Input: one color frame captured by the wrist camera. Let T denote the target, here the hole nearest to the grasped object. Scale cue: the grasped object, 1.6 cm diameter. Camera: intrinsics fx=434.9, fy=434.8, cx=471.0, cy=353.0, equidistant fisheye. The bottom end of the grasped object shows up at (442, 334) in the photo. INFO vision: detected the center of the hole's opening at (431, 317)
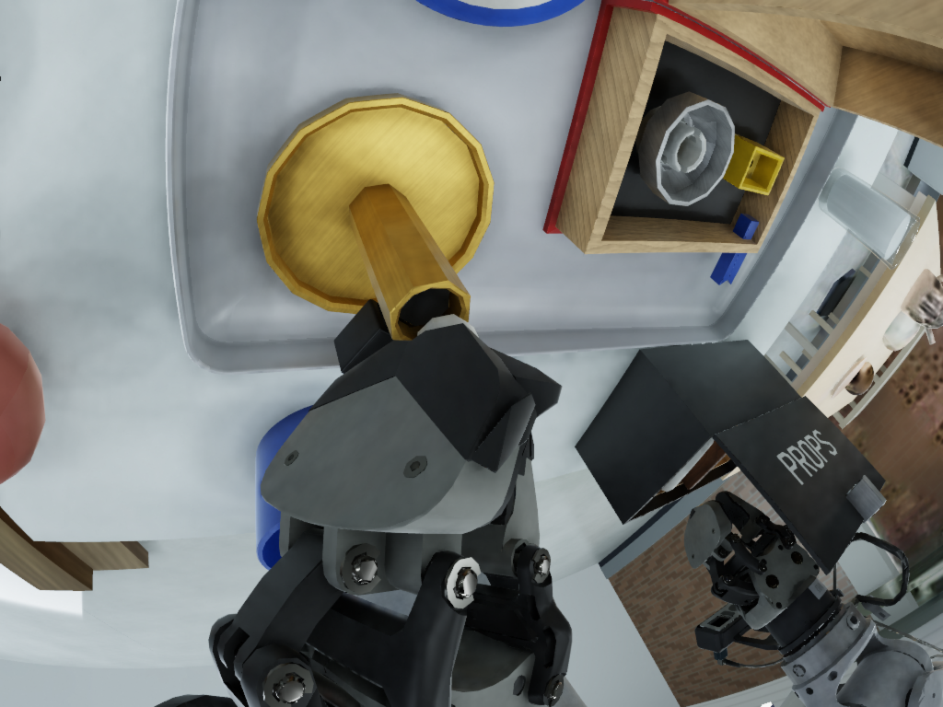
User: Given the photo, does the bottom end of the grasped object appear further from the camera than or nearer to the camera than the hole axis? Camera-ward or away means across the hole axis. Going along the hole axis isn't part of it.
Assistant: Further
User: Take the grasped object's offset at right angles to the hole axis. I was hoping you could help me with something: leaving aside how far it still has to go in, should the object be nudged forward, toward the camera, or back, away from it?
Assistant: forward
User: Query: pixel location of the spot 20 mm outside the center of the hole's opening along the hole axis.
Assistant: (457, 368)
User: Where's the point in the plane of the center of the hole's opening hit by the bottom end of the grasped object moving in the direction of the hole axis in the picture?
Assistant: (438, 326)
